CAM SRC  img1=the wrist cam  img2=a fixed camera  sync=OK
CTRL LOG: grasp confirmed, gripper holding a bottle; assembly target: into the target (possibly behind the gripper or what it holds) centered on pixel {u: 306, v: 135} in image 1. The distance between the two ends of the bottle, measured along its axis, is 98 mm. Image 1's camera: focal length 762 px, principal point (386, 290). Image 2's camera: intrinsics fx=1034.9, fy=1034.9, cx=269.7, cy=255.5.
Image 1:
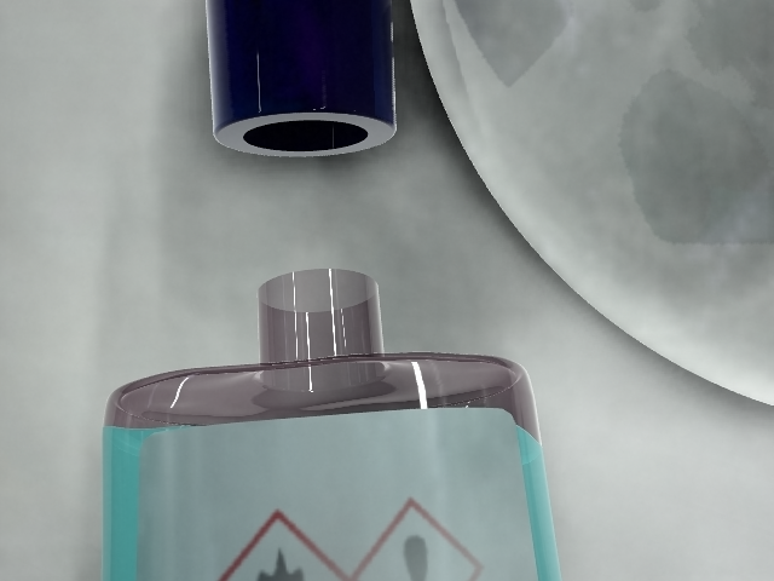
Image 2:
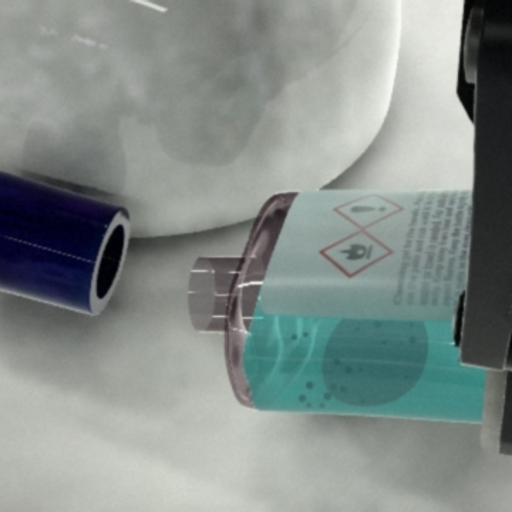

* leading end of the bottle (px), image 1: (318, 292)
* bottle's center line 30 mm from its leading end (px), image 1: (334, 544)
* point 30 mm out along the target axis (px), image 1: (321, 381)
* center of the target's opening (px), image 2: (109, 261)
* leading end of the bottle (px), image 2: (202, 293)
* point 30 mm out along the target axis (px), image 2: (256, 299)
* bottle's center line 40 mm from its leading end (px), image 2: (404, 300)
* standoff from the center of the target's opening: 19.1 mm
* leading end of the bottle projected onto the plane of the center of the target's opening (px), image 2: (110, 269)
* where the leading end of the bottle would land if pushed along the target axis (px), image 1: (308, 141)

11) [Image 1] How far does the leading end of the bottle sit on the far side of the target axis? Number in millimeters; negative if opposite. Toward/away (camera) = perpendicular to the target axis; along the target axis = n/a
2.6

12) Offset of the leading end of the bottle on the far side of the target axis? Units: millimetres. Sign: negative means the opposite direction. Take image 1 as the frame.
2.6

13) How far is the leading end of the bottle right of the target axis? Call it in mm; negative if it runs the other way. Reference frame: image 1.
0.2

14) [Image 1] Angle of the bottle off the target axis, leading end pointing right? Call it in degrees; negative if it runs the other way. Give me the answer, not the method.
0

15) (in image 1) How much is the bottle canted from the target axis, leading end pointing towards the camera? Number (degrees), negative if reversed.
-17
